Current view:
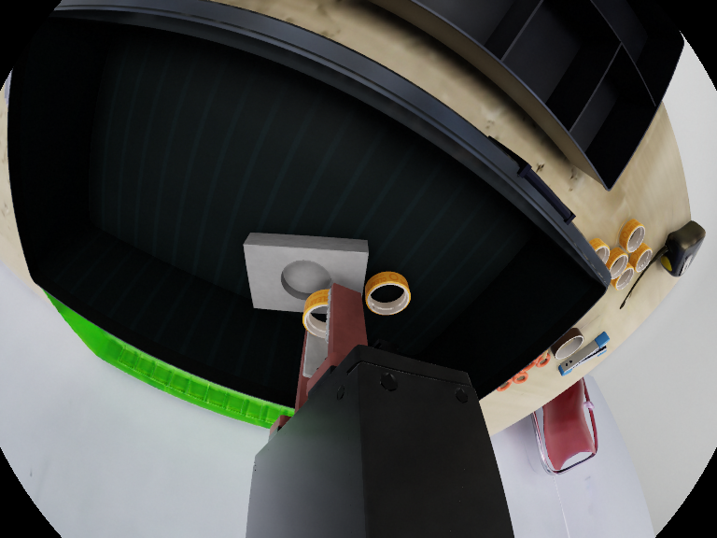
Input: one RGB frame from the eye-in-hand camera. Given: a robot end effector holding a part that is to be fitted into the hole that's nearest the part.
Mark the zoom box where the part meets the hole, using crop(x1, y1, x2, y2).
crop(260, 230, 420, 390)
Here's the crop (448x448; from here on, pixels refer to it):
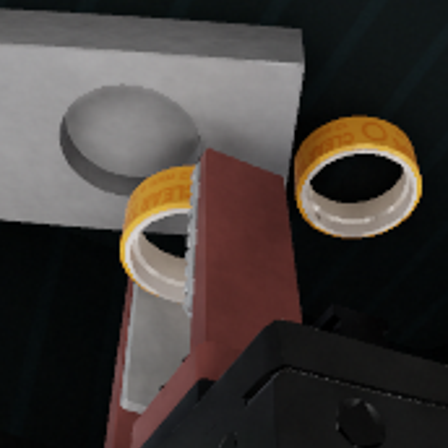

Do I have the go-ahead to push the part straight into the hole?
Not yet. Shift the part 18.9 mm to the left and 6.9 mm toward the viewer. Then push it straight in.

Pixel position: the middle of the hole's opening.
[129, 144]

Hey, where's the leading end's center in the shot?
[197, 218]

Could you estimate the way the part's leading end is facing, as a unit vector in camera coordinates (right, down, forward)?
[-0.03, -0.58, 0.81]

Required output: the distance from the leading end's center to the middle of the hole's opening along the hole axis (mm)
16.0 mm

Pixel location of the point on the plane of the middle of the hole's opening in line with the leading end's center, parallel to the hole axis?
[200, 174]

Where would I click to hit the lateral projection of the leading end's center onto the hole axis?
[120, 186]
